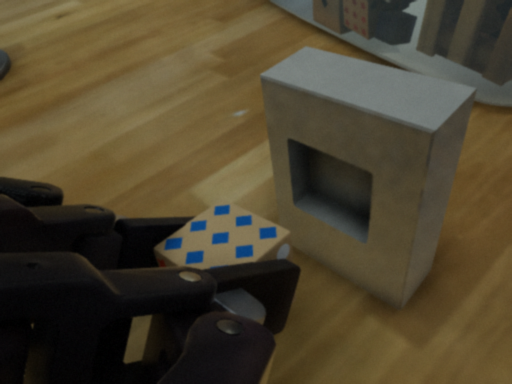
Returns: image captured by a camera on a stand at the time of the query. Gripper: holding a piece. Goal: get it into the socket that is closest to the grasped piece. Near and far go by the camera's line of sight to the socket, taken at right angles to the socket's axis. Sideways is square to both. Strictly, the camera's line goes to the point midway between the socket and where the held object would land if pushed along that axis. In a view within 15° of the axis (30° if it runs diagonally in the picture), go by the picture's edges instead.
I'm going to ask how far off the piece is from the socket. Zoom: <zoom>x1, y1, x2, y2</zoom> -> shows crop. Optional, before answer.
<zoom>200, 120, 430, 350</zoom>
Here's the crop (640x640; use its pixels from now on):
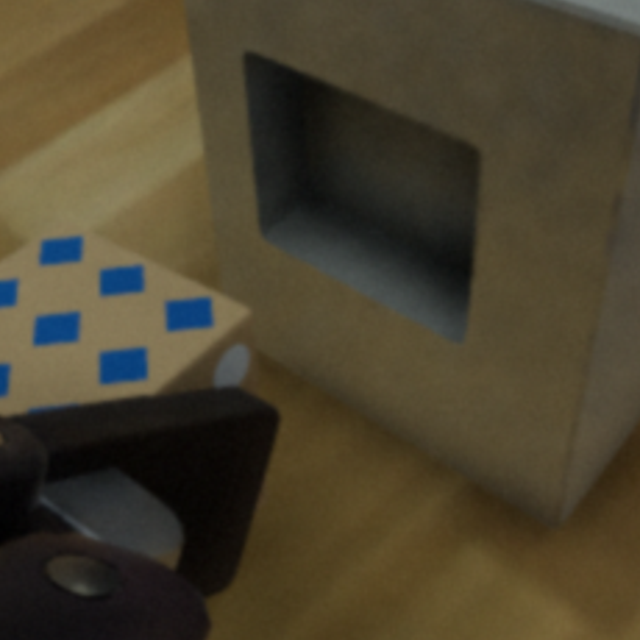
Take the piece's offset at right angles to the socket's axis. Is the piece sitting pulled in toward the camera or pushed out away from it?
Pushed out away from the camera, 9.0 mm.
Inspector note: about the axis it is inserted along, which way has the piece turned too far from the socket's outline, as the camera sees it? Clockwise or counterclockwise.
counterclockwise
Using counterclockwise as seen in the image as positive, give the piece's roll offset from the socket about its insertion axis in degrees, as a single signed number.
5
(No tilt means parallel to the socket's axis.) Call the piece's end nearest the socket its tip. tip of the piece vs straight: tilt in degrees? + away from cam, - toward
+5°
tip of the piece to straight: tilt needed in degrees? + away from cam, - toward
-5°
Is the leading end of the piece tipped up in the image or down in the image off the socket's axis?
Down
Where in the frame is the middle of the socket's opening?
(354, 199)
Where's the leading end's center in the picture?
(172, 355)
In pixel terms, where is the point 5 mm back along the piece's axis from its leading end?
(143, 377)
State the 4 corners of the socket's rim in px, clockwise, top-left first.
(241, 47), (482, 147), (466, 349), (259, 238)
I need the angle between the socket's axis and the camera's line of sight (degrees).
54
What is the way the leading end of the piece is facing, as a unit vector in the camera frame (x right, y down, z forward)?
[0.70, -0.47, 0.54]
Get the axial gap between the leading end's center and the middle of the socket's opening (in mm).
28.9
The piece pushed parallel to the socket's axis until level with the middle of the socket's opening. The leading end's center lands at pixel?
(318, 220)
